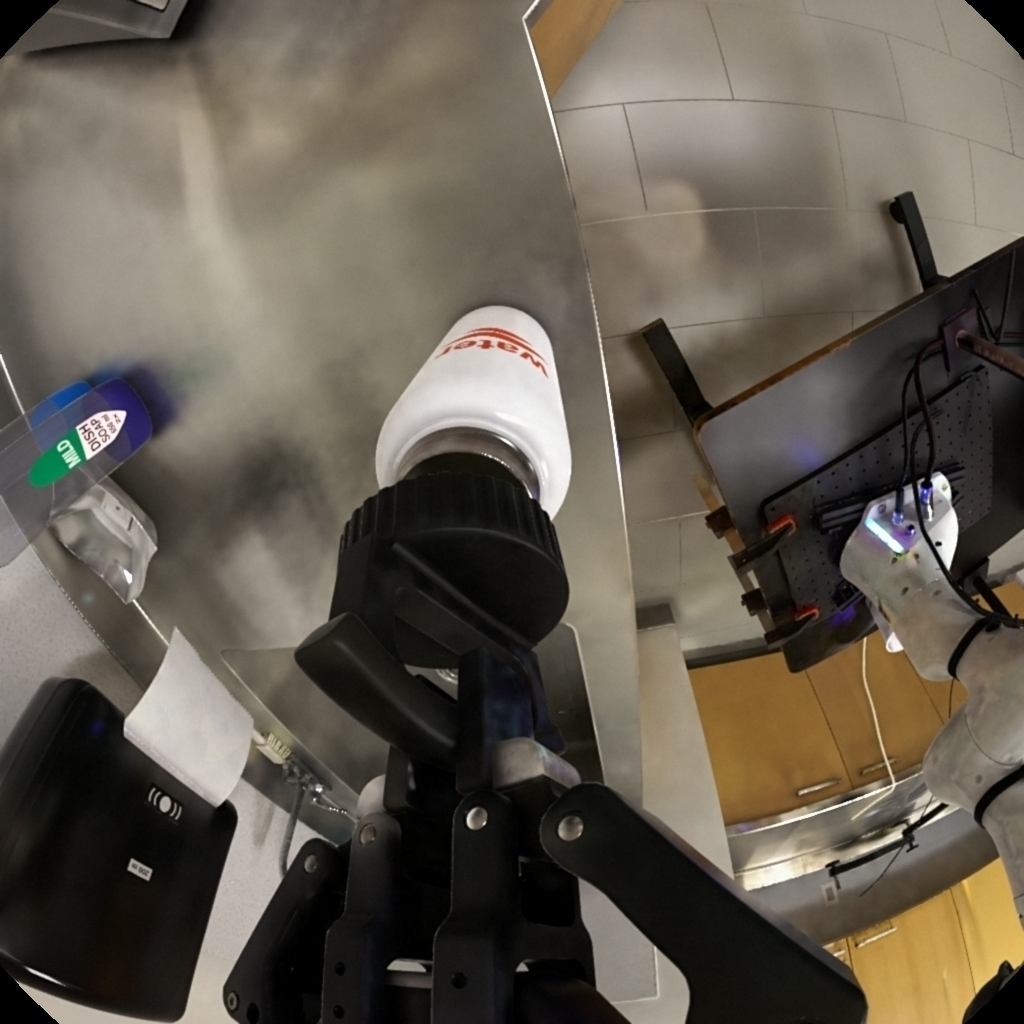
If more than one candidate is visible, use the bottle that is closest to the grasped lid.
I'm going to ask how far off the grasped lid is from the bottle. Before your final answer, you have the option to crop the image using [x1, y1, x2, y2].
[220, 270, 710, 760]
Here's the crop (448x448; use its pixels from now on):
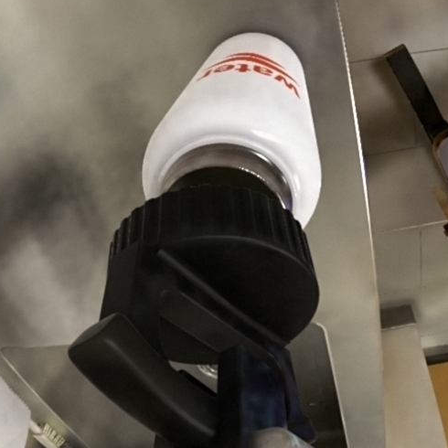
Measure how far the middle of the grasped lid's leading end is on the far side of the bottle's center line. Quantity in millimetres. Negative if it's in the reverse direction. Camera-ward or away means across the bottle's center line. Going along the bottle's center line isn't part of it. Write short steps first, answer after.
Leading end at [209, 263], bottle at [221, 224]
Gap along the axis ≈ 36.8 mm
Pushed straight on, it lands at [222, 206]
Its miss has a component of 17.0 px towards the camera
Scale that way ≈ 1.98 px/mm
Offset = 17.0 / 1.98 = 8.6 mm
=> -8.6
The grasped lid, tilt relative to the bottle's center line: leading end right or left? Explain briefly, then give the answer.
Leading end at [209, 263]
30 mm back along its center line: [213, 336]
If it were straight, that would be at [195, 327]
The difference has a component of 19.7 px right
At about 3.38 px/mm, that's 19.7 / 3.38 = 5.8 mm
Its tail end leans asin(5.8 / 30) = 11° that way, so its leading end points left
=> Left
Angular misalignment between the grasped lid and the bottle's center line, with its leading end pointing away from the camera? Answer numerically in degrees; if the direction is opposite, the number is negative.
-7
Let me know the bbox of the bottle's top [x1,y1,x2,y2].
[156, 163, 288, 274]
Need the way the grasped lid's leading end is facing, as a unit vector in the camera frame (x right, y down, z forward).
[-0.13, -0.67, 0.73]
